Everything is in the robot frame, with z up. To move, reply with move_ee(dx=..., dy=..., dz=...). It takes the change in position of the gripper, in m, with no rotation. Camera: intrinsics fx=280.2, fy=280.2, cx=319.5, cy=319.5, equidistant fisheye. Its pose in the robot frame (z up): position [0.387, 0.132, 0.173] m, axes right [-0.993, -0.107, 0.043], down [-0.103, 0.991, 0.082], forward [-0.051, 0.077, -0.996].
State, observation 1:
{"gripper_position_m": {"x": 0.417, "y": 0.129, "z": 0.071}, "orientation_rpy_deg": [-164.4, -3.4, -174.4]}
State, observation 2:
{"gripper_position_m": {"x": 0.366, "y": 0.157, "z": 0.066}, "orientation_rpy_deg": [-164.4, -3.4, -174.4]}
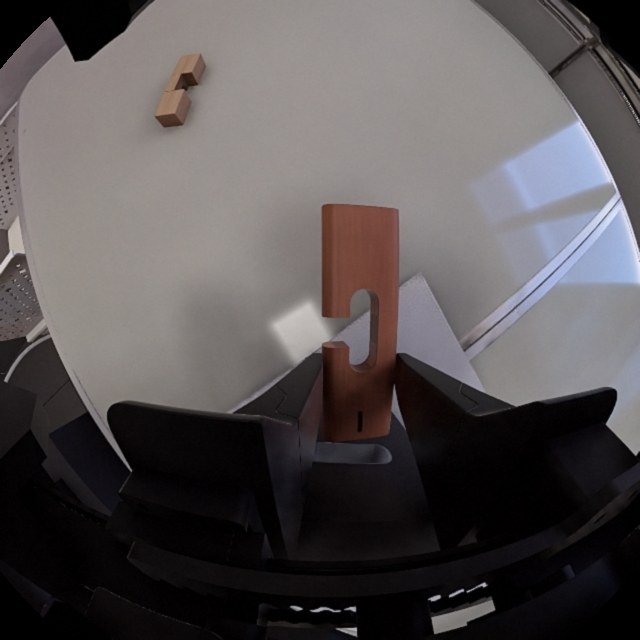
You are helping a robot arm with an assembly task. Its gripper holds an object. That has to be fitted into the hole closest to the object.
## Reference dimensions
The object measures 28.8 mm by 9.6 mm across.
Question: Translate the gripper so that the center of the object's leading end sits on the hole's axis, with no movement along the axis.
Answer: move_ee(dx=0.003, dy=0.000, dz=0.002)
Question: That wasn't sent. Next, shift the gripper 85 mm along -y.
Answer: move_ee(dx=0.000, dy=-0.085, dz=0.000)
